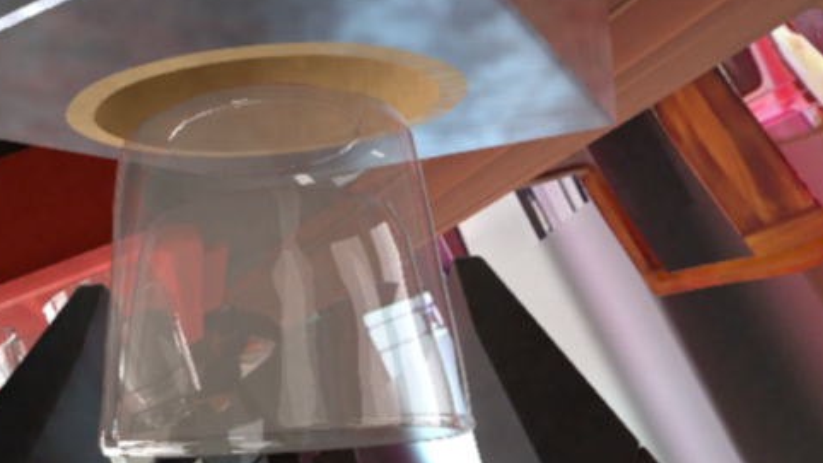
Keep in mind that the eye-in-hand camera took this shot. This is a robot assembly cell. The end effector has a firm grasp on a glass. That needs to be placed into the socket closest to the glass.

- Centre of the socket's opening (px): (265, 115)
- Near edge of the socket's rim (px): (262, 56)
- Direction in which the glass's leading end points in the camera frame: [-0.04, -0.98, 0.19]
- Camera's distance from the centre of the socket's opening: 11.7 cm
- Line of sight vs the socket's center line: 75.2°
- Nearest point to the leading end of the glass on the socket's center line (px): (267, 140)
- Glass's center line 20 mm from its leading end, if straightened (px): (275, 261)
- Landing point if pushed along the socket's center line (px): (266, 111)
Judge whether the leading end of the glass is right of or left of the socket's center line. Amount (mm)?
0.1 mm right
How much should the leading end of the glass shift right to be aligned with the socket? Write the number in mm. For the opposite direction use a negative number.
-0.1
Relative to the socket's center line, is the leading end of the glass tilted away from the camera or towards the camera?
Away
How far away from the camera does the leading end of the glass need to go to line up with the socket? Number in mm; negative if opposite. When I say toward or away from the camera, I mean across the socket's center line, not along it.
2.5
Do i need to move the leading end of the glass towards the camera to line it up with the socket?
No
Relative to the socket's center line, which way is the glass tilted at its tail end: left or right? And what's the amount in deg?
0.5° left
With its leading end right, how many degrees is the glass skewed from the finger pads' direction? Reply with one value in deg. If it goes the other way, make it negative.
0.3
